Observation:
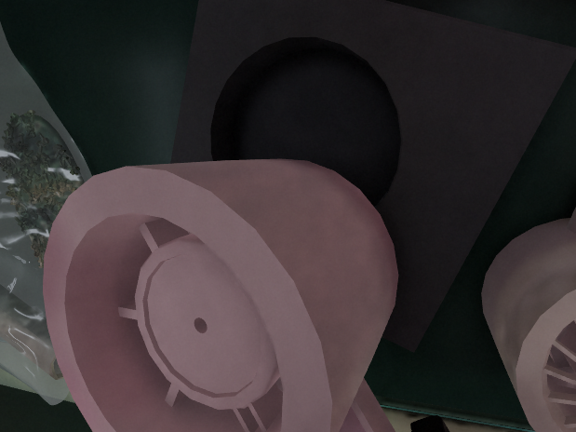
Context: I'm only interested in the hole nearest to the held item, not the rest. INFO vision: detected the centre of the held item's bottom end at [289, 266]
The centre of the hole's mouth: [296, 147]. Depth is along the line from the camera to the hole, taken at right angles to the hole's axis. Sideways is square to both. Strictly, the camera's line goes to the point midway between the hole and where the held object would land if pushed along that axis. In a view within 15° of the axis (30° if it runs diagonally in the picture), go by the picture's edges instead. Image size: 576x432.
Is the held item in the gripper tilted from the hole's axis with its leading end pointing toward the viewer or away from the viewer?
toward
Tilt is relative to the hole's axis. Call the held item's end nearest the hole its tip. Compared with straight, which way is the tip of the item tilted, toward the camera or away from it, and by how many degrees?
Toward the camera, 4°
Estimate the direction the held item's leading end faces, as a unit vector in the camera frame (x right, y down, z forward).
[0.45, -0.19, 0.88]
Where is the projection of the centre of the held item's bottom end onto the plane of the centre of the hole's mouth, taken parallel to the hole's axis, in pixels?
[310, 243]
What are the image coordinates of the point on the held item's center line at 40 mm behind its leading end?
[189, 332]
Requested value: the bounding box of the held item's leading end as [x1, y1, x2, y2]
[205, 158, 398, 365]
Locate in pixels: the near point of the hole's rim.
[386, 84]
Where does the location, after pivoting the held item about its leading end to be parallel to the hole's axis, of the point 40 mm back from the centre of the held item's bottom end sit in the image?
[211, 349]
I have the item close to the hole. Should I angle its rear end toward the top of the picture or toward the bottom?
Bottom
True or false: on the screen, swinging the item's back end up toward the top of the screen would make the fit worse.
True
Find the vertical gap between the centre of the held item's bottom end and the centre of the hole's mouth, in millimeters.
21 mm
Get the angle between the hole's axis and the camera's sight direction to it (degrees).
20 deg
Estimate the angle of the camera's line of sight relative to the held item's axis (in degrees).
33 deg
